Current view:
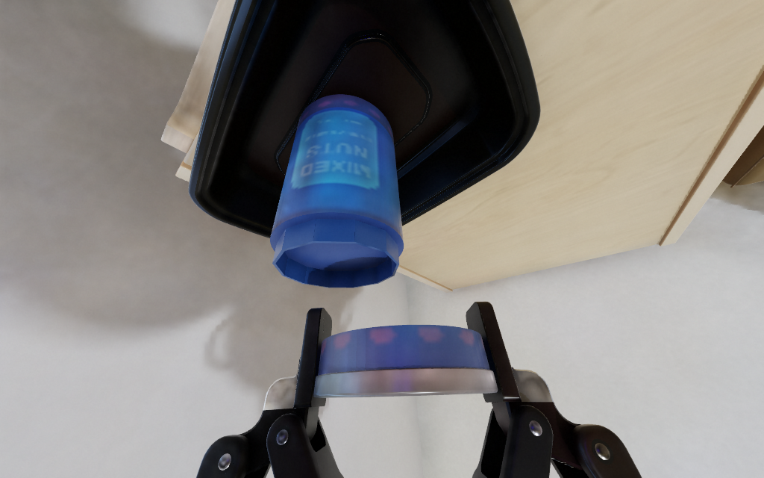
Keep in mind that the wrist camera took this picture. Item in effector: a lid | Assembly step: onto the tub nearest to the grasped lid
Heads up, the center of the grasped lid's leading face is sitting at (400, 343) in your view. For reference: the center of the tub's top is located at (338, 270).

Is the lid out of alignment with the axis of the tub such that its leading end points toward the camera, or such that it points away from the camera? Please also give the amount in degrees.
5° away
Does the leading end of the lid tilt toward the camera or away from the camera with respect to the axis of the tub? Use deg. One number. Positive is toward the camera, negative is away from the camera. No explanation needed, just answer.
-5
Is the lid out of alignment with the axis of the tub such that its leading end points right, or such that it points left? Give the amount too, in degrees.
1° right
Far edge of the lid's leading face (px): (393, 354)
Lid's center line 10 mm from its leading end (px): (401, 367)
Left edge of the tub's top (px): (277, 271)
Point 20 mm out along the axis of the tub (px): (336, 307)
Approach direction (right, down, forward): [-0.04, -0.87, 0.49]
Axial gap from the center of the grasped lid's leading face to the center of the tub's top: 37 mm
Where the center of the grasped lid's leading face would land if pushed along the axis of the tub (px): (395, 270)
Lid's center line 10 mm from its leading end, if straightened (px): (402, 367)
